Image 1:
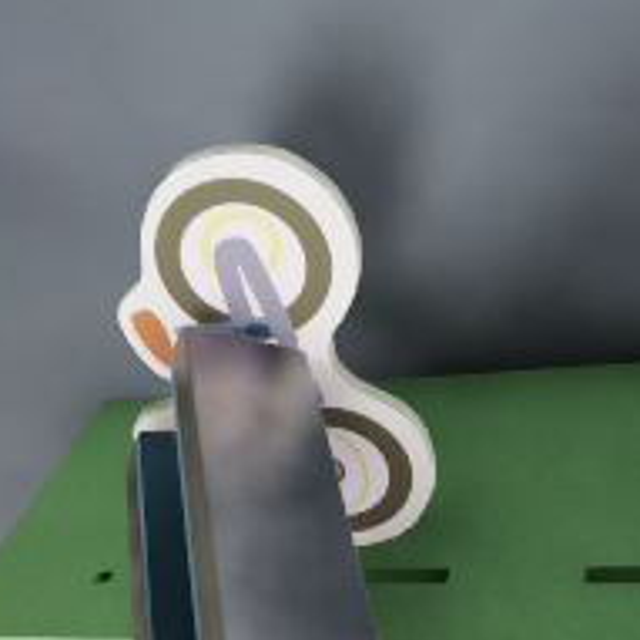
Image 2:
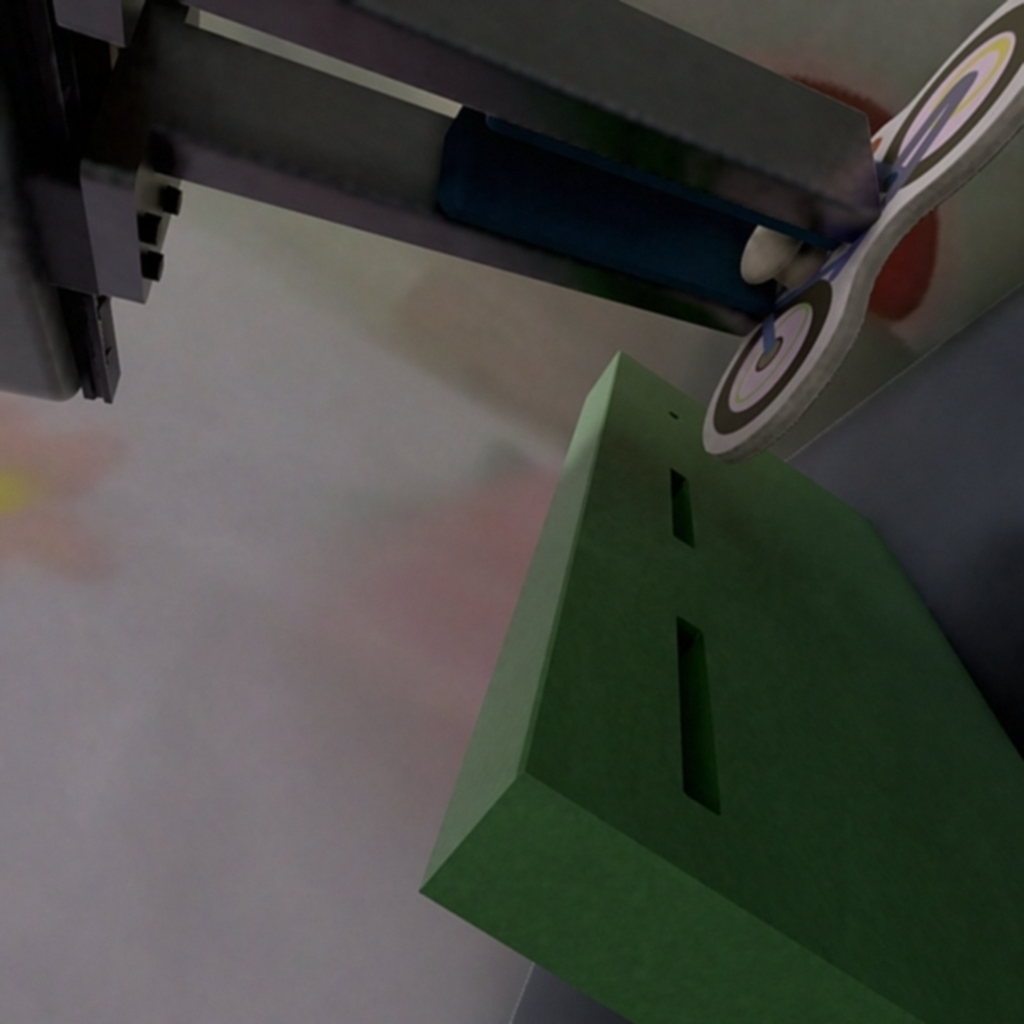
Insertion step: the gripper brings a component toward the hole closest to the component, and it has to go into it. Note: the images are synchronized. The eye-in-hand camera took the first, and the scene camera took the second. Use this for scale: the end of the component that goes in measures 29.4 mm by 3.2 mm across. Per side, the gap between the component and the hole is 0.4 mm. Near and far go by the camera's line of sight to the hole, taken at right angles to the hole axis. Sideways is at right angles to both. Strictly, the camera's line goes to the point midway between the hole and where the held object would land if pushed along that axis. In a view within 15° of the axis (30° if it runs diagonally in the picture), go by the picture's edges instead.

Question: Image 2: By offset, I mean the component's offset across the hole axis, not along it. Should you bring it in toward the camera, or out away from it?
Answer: Out away from it

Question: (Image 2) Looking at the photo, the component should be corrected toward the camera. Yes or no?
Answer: No

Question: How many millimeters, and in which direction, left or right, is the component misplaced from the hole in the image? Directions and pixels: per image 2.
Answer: 1.4 mm, left

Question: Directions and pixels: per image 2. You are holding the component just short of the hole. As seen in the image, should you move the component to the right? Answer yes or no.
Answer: Yes
